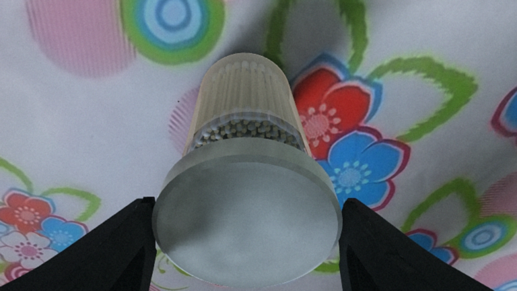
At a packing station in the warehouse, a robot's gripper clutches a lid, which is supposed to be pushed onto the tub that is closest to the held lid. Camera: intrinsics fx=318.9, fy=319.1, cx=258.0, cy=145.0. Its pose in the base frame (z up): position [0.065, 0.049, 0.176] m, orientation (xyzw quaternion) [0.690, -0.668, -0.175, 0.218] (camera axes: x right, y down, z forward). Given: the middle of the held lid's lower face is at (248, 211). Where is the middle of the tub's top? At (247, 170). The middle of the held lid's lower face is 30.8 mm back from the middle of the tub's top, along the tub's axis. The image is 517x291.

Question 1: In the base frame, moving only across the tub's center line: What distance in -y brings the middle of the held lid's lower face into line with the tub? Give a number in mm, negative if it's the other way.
+0.5
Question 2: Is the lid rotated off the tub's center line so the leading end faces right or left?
Right
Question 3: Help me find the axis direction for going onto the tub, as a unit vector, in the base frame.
[0.00, 0.00, -1.00]
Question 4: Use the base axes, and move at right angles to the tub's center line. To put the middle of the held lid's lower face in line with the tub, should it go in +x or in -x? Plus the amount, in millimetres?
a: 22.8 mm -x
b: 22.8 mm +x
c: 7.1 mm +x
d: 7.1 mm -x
d
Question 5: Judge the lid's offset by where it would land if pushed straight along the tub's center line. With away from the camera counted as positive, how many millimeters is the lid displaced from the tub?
-7.1 mm
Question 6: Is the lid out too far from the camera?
No
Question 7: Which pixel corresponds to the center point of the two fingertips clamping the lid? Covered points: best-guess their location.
(247, 214)
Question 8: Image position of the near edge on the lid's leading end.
(246, 136)
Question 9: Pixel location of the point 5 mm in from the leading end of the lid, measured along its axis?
(248, 223)
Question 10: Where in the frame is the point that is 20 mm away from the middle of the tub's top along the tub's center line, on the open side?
(248, 204)
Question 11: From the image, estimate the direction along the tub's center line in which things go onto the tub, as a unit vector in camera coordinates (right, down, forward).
[-0.05, -0.53, 0.84]
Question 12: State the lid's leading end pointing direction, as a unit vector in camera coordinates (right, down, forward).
[-0.02, -0.55, 0.84]
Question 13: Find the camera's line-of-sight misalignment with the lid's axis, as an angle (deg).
45°
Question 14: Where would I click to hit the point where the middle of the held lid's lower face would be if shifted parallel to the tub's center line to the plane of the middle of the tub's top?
(246, 156)
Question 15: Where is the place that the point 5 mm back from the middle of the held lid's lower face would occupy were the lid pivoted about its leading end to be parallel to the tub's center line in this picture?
(249, 223)
